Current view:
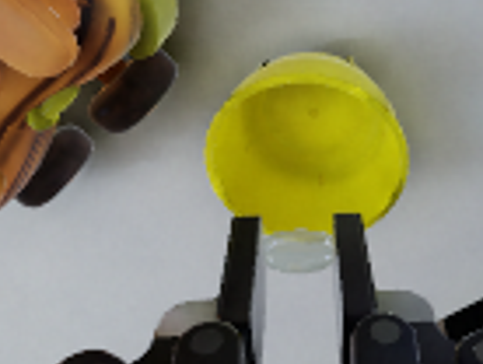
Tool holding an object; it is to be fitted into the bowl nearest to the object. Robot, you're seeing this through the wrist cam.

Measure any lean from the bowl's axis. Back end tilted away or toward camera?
away
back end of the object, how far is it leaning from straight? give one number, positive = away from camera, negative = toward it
+25°
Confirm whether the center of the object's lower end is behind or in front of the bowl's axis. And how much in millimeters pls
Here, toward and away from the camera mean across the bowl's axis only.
behind, 7.5 mm
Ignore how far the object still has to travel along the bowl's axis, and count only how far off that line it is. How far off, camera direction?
7.5 mm too far from the camera.
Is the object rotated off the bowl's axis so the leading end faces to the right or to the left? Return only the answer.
left
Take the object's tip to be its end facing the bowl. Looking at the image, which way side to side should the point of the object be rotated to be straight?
Right
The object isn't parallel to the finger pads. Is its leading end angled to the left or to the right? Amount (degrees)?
Can't tell exactly from this view: somewhere between 4 deg left and 24 deg right. A closer look or another angle would help.
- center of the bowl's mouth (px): (306, 168)
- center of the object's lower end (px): (299, 241)
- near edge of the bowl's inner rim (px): (317, 84)
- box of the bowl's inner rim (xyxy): [212, 83, 400, 238]
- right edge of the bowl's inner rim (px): (399, 180)
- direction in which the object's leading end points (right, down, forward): [-0.06, -0.87, 0.50]
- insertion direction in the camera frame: [0.00, -0.56, 0.83]
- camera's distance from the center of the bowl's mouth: 16.2 cm
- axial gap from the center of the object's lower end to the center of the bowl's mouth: 23.0 mm
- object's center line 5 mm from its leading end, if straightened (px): (297, 255)
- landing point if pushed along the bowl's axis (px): (305, 189)
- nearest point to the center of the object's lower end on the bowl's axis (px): (300, 219)
